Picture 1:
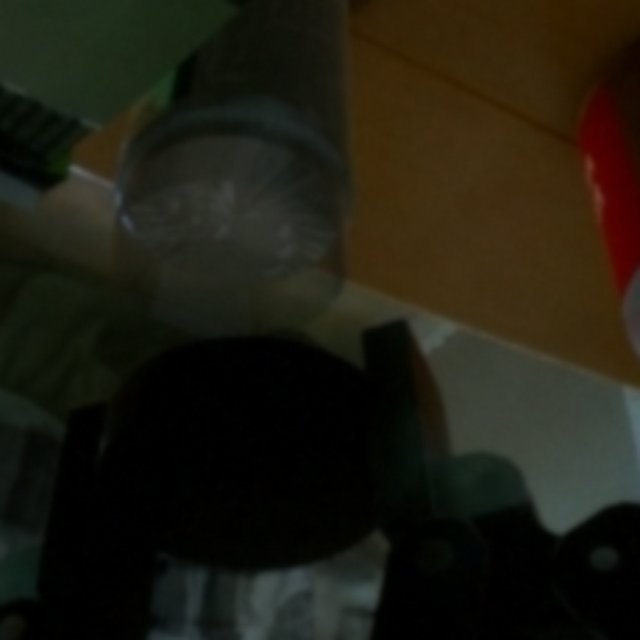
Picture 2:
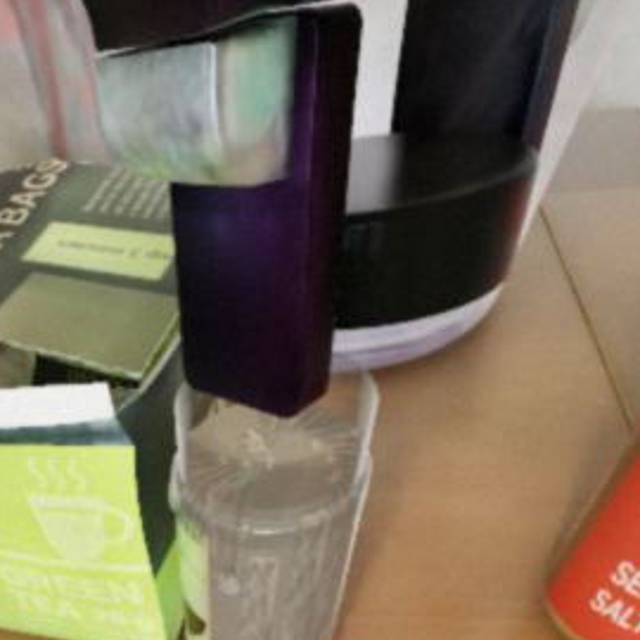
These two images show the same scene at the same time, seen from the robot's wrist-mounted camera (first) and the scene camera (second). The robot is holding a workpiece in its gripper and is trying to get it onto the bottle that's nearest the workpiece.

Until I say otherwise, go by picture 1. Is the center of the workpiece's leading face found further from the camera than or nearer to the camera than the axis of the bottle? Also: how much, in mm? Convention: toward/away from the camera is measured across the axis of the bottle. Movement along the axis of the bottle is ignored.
11.3 mm further
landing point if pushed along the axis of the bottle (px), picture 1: [261, 262]
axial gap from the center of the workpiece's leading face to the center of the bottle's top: 37.0 mm
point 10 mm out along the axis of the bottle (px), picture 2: [273, 406]
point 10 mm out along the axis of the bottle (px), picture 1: [228, 259]
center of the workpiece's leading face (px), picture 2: [349, 272]
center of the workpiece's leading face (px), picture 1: [249, 435]
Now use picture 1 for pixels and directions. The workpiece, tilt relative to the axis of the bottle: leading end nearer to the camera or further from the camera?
further
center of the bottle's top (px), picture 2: [270, 449]
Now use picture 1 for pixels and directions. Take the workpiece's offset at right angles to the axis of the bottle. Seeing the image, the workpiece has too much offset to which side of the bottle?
The right
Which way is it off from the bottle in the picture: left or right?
Right
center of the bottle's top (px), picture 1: [232, 216]
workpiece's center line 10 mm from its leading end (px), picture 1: [248, 486]
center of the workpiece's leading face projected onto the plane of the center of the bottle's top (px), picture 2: [318, 473]
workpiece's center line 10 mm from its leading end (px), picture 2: [358, 190]
